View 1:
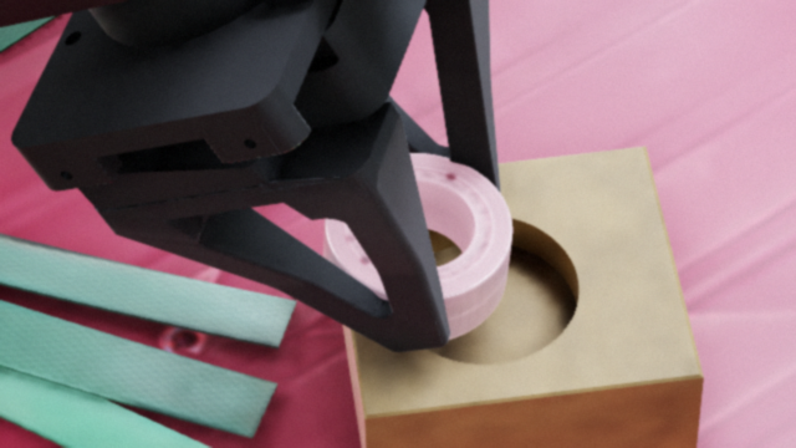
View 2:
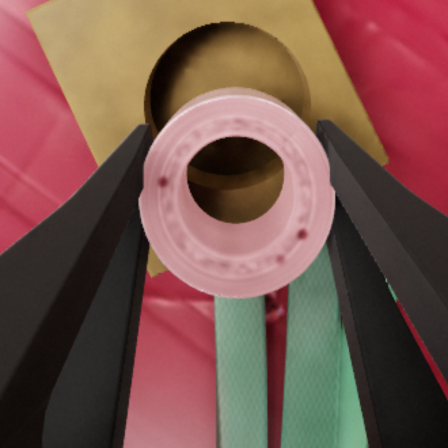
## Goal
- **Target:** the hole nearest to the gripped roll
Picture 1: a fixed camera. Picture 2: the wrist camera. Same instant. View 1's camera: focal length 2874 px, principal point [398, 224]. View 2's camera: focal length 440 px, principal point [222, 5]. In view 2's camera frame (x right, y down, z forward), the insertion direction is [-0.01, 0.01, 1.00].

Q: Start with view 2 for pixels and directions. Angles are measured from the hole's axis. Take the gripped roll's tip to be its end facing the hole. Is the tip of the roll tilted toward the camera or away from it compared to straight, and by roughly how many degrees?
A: Away from the camera, 4.2°
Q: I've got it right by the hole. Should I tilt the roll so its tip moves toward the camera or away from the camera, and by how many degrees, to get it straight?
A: Tip toward the camera, 4.2°
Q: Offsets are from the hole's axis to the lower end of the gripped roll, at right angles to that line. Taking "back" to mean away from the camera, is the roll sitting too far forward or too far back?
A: too far back
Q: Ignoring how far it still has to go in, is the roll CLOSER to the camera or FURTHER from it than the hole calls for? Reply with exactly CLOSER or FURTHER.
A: FURTHER
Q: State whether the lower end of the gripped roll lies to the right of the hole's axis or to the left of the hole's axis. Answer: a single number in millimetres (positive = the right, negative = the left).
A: 0.5
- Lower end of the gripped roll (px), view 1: [414, 270]
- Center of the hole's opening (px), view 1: [484, 288]
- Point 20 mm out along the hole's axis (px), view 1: [484, 231]
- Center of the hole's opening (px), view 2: [227, 105]
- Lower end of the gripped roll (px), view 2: [235, 172]
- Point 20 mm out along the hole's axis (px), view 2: [229, 126]
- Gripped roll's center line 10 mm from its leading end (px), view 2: [236, 185]
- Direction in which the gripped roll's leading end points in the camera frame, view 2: [0.01, 0.08, 1.00]
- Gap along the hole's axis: 2.9 mm
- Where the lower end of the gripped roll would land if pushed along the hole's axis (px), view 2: [234, 168]
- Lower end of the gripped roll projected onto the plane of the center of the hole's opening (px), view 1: [414, 278]
